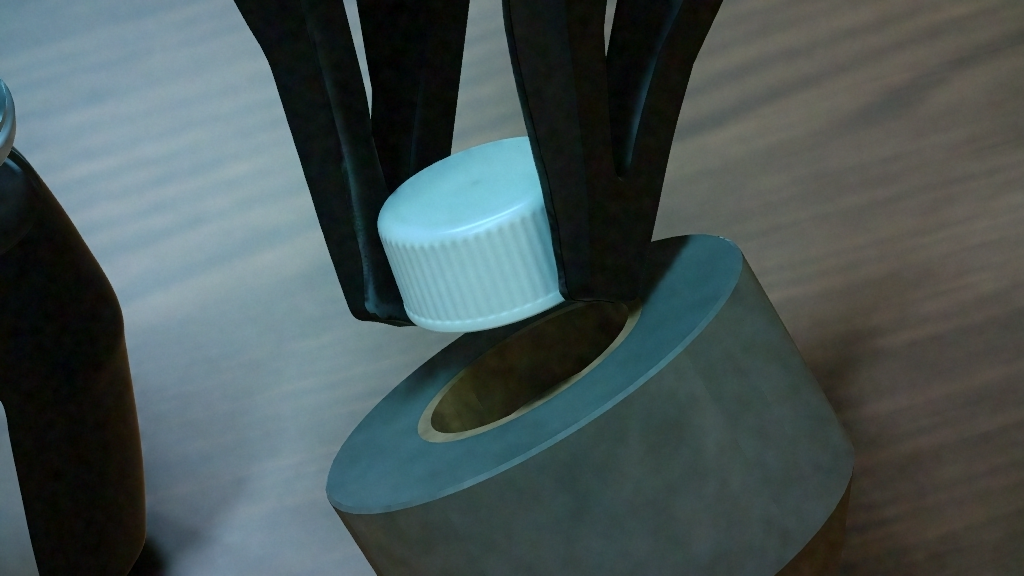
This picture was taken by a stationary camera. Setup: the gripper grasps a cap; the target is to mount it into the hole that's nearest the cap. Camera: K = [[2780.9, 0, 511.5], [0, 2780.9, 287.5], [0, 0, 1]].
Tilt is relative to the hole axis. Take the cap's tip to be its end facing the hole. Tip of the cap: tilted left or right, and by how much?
Left by 10.4°
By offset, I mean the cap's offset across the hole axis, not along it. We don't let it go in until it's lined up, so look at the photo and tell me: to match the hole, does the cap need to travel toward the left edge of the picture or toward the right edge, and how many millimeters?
Toward the left edge, 4 mm
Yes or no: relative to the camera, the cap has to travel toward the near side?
Yes
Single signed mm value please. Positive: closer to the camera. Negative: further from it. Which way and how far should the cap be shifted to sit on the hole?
5
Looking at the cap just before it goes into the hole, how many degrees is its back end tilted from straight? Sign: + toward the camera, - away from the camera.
+9.0°
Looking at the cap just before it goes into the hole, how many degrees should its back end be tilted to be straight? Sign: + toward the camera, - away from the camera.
-9.0°
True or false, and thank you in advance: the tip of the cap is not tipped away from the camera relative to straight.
False
